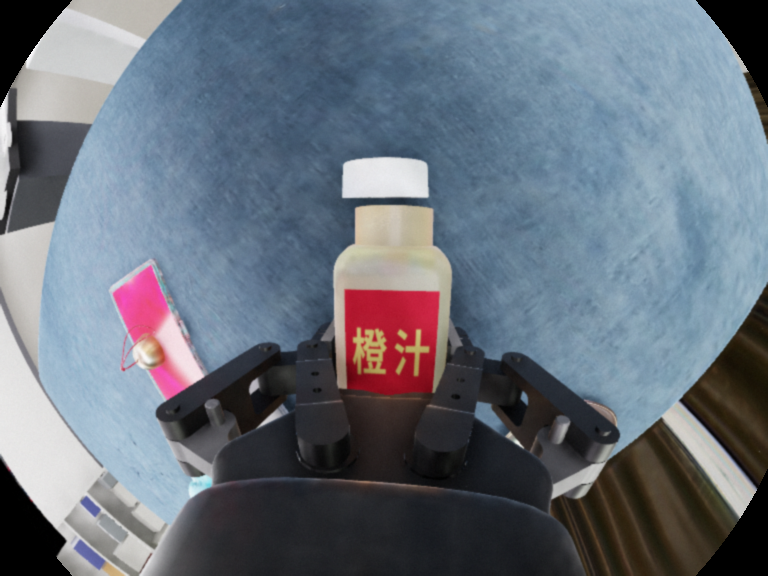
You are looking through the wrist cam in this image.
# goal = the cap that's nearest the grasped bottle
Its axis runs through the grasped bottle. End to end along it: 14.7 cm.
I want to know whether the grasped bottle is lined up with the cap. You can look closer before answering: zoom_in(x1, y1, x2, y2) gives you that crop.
zoom_in(260, 180, 600, 520)
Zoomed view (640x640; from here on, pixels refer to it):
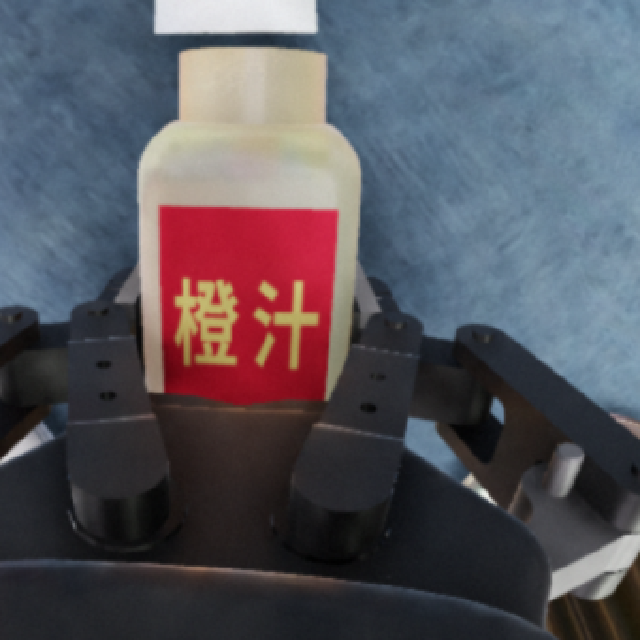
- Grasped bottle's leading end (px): (252, 54)
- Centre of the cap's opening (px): (236, 32)
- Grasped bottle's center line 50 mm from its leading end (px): (249, 257)
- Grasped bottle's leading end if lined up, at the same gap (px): (236, 53)
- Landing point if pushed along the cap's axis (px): (252, 31)

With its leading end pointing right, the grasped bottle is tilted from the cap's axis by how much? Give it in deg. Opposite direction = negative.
1

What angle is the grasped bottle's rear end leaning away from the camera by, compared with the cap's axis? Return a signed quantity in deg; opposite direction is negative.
-7

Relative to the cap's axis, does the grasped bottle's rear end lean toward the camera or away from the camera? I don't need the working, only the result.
Toward

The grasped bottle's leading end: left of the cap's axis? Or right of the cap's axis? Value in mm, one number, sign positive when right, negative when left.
4.0

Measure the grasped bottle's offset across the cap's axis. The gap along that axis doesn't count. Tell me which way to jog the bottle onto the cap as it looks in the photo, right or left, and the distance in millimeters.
Left, 4.0 millimeters
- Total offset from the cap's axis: 5.7 mm
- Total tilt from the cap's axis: 7°
